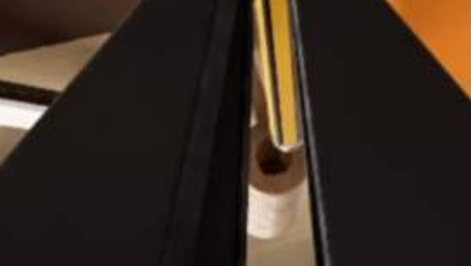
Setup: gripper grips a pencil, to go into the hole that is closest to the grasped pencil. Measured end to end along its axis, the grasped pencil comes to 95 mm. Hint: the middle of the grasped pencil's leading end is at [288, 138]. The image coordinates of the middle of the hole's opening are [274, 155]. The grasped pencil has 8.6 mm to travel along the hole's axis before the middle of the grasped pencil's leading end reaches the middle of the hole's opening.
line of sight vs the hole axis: 23°
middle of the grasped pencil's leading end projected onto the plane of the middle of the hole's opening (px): [284, 156]

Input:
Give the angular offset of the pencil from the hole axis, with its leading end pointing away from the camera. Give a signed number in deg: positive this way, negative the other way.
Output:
-1
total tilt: 8°
